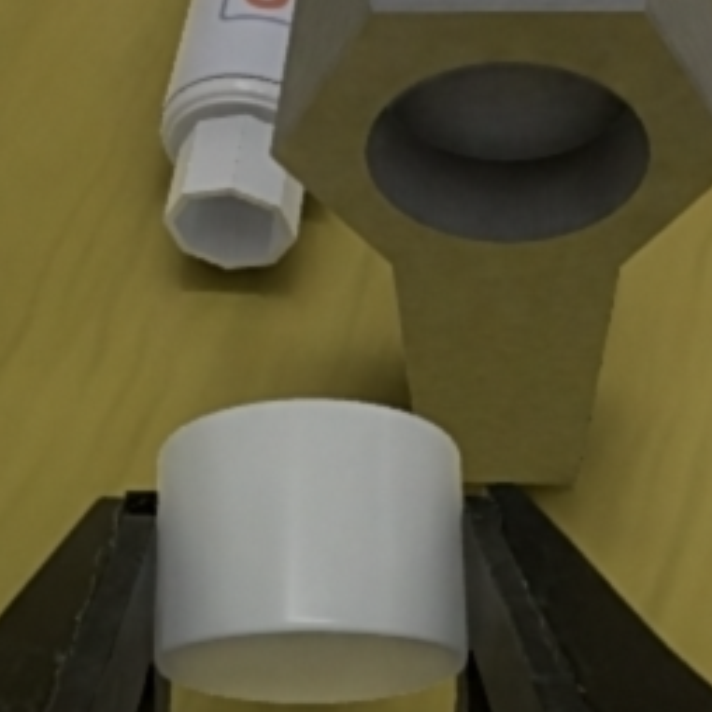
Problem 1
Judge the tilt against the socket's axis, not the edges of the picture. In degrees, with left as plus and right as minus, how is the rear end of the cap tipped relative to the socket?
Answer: -6.4°
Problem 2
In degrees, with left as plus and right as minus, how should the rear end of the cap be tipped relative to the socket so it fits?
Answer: +6.4°
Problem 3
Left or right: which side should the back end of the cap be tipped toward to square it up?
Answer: Left
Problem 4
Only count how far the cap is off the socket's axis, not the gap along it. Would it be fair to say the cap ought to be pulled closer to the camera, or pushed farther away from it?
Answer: pulled
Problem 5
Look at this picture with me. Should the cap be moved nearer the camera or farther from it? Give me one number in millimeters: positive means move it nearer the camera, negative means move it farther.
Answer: +6.0 mm
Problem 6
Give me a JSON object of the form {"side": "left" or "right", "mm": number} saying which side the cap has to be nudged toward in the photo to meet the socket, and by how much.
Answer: {"side": "right", "mm": 15.7}
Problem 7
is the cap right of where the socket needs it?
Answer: no
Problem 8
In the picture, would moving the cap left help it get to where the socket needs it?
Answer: No
